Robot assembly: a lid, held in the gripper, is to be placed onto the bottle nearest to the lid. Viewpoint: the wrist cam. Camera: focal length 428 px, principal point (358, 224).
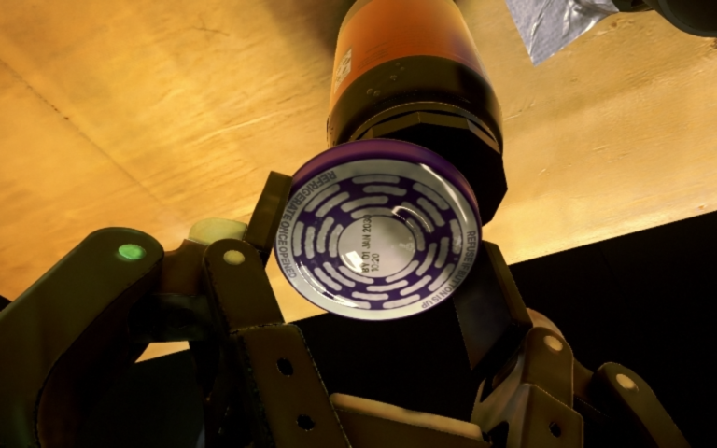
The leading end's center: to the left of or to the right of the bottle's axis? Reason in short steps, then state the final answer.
Leading end at (376, 232), bottle at (421, 196)
Gap along the axis ≈ 17.1 mm
Pushed straight on, it lands at (375, 198)
Its miss has a component of 46.6 px left
Scale that way ≈ 2.82 px/mm
Offset = 46.6 / 2.82 = 16.5 mm
Answer: Left

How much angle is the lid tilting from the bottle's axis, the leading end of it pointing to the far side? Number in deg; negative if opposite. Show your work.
Leading end at (376, 232)
10 mm back along its center line: (376, 251)
If it were straight, that would be at (376, 255)
The difference has a component of 3.9 px to the near side
At about 2.12 px/mm, that's 3.9 / 2.12 = 1.8 mm
Its tail end leans asin(1.8 / 10) = 10° that way, so its leading end points to the far side
Answer: 10

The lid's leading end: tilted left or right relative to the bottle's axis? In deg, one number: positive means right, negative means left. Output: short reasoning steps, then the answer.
Leading end at (376, 232)
10 mm back along its center line: (376, 251)
If it were straight, that would be at (376, 255)
The difference has a component of 0.7 px right
At about 3.21 px/mm, that's 0.7 / 3.21 = 0.2 mm
Its tail end leans asin(0.2 / 10) = 1° that way, so its leading end points left
Answer: -1
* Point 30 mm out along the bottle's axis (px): (431, 261)
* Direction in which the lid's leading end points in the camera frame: [0.01, -0.57, 0.82]
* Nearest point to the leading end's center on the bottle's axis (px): (426, 230)
